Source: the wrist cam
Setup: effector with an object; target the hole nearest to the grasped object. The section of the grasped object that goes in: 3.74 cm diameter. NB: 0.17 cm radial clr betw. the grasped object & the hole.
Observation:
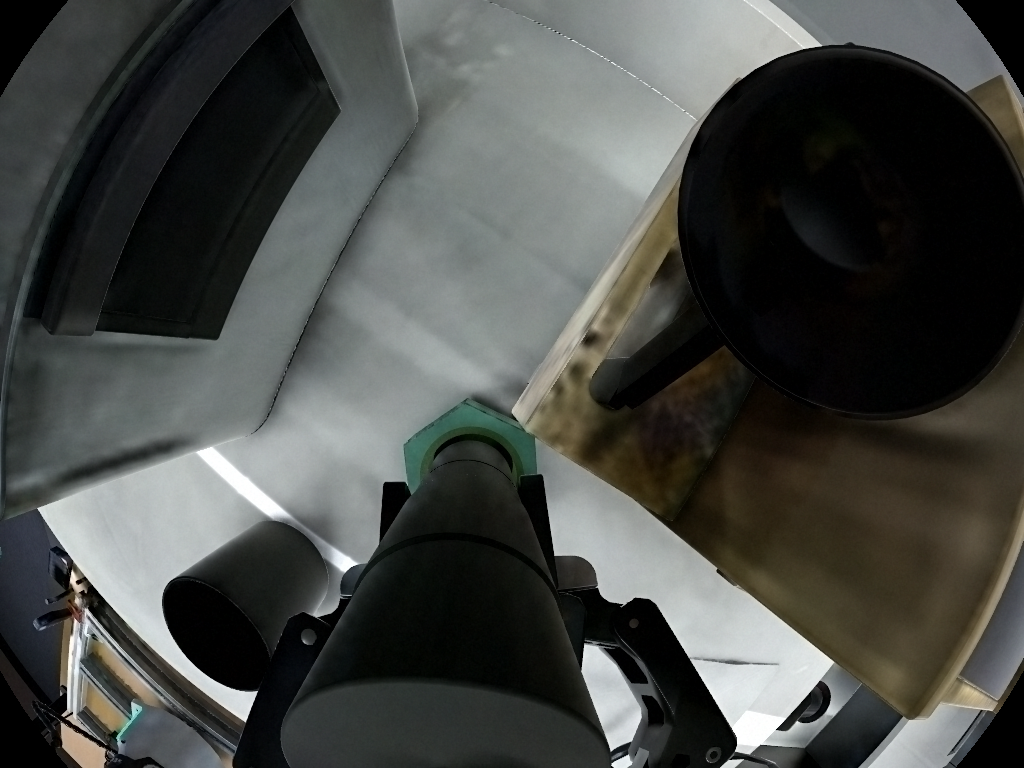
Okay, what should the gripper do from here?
It's lined up and straight, so slide it straight in.
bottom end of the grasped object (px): (470, 481)
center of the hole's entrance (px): (471, 478)
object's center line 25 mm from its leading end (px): (468, 496)
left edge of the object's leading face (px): (429, 476)
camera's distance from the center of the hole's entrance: 18.5 cm
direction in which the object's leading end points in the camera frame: [-0.08, 0.00, 1.00]
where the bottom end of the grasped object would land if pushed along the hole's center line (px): (470, 480)
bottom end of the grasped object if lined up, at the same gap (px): (471, 479)
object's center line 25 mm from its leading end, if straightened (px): (468, 497)
